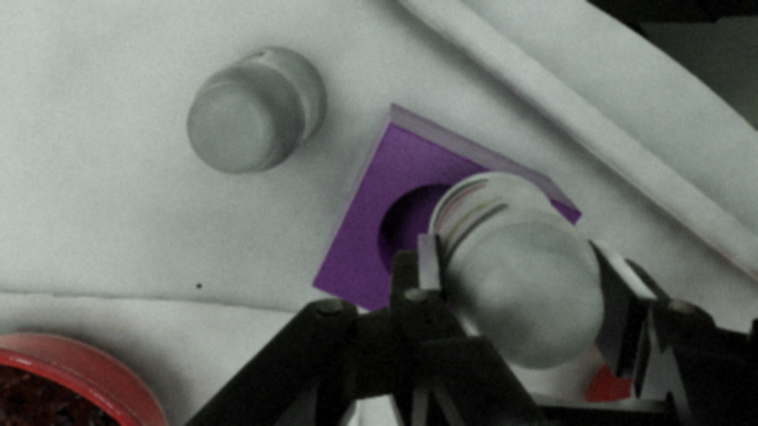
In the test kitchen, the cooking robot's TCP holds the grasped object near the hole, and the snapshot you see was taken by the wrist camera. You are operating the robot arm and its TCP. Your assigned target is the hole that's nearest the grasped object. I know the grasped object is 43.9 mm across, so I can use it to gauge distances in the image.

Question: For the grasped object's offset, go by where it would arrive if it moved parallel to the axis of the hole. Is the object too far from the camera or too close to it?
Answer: Too close to the camera, by 2.5 mm.

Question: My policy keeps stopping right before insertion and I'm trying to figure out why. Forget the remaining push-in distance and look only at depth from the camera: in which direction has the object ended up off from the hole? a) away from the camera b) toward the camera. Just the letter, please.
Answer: b

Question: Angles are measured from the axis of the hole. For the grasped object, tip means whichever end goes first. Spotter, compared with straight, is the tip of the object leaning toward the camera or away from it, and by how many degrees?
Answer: Away from the camera, 6.5°

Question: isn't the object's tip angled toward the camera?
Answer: no

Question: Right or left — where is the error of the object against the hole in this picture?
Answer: Right

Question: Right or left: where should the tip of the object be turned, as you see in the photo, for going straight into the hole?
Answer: right

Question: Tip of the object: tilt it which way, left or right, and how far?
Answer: 1.8° to the right

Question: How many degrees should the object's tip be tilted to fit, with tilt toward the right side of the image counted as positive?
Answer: 1.8°
